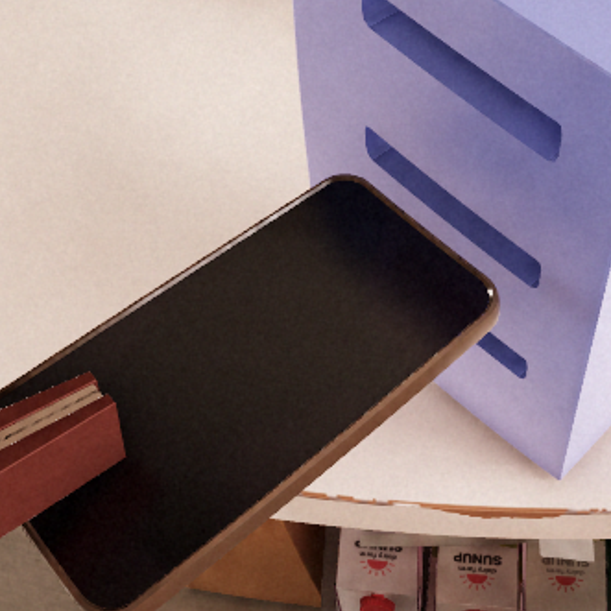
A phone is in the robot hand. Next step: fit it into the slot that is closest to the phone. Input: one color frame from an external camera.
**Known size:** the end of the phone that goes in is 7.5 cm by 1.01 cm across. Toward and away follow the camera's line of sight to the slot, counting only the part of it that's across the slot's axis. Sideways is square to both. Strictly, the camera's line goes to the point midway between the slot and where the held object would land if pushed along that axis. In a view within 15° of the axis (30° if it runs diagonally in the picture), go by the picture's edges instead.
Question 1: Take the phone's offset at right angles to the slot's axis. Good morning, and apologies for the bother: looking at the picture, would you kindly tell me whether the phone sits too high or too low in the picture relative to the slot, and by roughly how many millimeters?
Too low, by 3 mm
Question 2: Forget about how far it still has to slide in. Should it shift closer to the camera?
No
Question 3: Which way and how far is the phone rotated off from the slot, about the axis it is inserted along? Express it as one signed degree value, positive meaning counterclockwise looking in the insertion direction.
+2°
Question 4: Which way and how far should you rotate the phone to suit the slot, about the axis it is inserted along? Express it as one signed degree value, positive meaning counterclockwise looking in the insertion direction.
-2°
